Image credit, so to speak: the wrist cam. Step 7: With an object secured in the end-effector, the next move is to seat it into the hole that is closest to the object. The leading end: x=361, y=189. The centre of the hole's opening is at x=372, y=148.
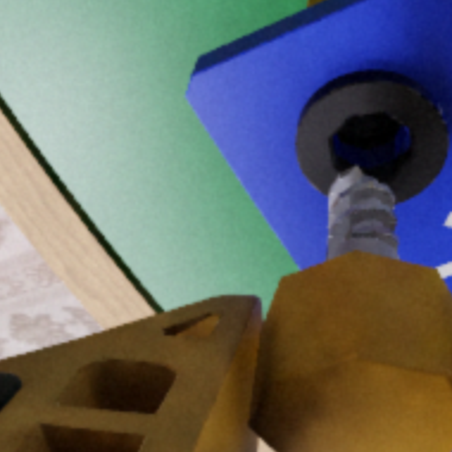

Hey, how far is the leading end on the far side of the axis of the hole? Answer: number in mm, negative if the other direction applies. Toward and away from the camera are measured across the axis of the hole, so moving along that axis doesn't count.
6

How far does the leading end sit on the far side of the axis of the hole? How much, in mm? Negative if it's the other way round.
6

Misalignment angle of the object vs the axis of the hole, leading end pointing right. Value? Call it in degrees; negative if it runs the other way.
1

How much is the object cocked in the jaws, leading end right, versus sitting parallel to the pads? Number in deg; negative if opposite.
0

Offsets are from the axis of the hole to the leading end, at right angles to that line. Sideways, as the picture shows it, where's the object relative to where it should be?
Too far left

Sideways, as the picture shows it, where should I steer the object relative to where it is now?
Further right

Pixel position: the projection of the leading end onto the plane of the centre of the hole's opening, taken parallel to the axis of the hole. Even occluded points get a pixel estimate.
x=361, y=179
